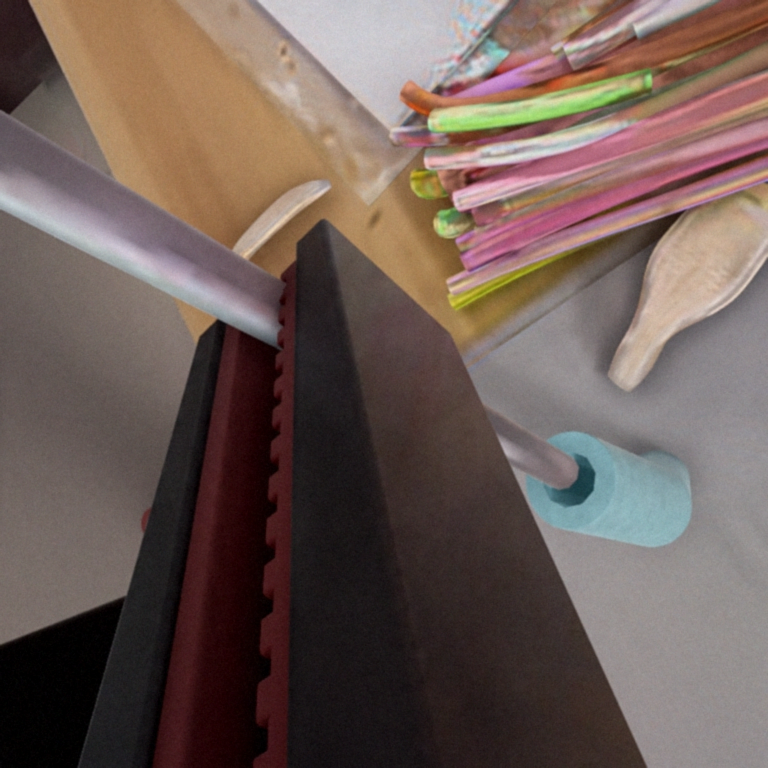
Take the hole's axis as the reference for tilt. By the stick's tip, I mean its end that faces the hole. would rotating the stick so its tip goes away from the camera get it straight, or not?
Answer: no
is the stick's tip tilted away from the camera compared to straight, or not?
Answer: yes
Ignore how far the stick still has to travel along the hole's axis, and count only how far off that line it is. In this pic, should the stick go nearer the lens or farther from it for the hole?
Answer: Farther
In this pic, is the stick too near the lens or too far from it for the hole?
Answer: Too near
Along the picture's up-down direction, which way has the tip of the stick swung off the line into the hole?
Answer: Downward
